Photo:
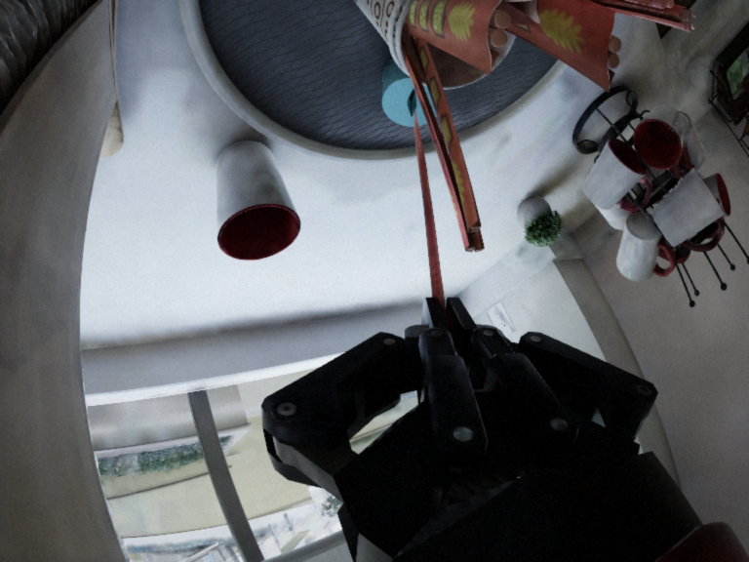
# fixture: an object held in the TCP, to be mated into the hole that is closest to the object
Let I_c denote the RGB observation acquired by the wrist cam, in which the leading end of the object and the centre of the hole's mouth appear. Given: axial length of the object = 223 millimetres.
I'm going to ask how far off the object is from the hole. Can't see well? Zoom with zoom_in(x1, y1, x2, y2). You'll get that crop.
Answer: zoom_in(340, 70, 490, 220)
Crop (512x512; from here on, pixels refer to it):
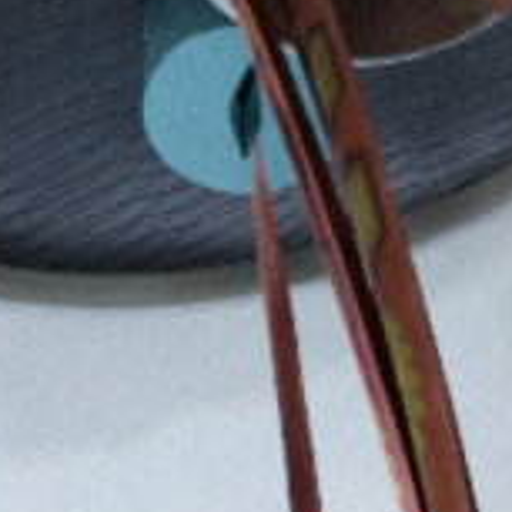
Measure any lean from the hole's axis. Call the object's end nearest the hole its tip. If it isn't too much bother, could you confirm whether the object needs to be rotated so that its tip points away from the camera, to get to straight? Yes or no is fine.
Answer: No
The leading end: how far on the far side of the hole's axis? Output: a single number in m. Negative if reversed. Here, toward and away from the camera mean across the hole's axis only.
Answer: 0.0156
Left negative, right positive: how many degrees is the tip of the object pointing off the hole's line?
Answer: -3°
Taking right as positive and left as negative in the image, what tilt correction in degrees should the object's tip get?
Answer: 3°
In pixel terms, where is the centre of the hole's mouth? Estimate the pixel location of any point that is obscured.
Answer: (245, 112)
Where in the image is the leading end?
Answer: (254, 174)
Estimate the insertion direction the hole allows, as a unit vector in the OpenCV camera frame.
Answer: [0.05, -0.87, 0.49]
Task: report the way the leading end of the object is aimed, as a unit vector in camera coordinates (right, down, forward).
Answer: [0.01, -0.84, 0.55]
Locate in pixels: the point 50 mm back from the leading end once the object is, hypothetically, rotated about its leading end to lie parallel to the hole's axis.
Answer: (261, 286)
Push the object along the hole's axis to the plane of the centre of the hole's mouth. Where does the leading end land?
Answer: (253, 160)
